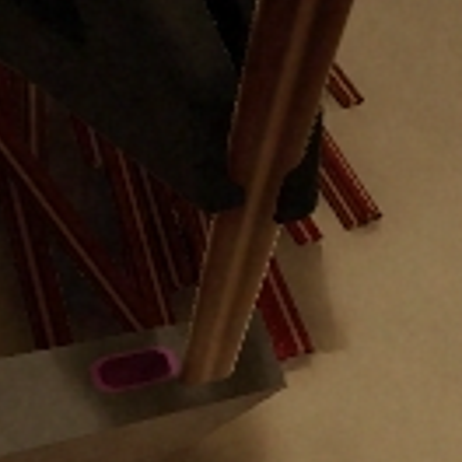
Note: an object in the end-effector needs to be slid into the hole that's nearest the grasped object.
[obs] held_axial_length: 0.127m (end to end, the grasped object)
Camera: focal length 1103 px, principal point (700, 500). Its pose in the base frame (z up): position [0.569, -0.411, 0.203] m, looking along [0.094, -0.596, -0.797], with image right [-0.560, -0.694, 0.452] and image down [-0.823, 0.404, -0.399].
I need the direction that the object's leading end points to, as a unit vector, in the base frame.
[0.16, -0.09, -0.98]
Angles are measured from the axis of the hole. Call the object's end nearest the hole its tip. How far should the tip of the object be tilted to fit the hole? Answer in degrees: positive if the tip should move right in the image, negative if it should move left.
-9°
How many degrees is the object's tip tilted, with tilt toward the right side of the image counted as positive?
9°
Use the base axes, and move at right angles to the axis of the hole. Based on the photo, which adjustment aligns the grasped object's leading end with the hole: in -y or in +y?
+y
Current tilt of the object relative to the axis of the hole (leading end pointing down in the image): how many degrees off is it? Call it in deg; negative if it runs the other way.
+6
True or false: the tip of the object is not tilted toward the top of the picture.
True
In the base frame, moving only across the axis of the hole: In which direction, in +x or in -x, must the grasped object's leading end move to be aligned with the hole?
+x
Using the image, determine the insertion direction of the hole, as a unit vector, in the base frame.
[0.33, 0.00, -0.95]
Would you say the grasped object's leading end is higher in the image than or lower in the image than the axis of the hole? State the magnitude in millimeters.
0.5 mm lower
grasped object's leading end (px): (205, 376)
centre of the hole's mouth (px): (135, 369)
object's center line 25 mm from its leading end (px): (226, 297)
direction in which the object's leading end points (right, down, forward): [-0.47, 0.22, 0.85]
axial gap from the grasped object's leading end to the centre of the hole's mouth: 3.7 mm
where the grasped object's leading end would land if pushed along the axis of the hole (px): (197, 382)
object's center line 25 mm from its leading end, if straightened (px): (268, 327)
